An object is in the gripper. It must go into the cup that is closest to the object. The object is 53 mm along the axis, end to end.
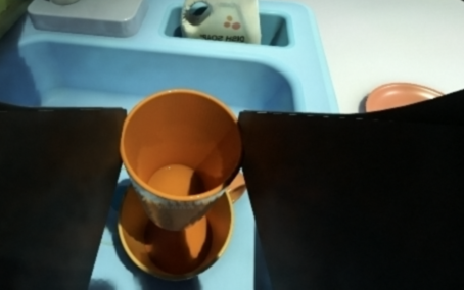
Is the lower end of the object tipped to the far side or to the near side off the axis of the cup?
Far side

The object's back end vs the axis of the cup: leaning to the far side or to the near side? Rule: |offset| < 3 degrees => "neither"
neither

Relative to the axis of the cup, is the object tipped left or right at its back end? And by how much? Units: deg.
5 degrees right

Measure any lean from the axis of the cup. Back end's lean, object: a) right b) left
a

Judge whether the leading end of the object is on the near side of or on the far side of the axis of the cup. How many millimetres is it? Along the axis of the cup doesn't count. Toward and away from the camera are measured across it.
0 mm

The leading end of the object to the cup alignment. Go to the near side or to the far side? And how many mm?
0 mm
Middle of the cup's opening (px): (175, 211)
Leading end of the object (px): (175, 196)
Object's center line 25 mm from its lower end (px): (178, 172)
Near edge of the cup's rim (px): (182, 274)
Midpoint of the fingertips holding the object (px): (179, 120)
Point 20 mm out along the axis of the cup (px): (174, 195)
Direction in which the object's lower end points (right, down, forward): [-0.07, 0.65, 0.76]
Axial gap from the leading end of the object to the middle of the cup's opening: 18 mm
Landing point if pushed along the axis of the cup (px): (177, 210)
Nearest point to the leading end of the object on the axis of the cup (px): (174, 196)
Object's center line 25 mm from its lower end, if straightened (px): (173, 171)
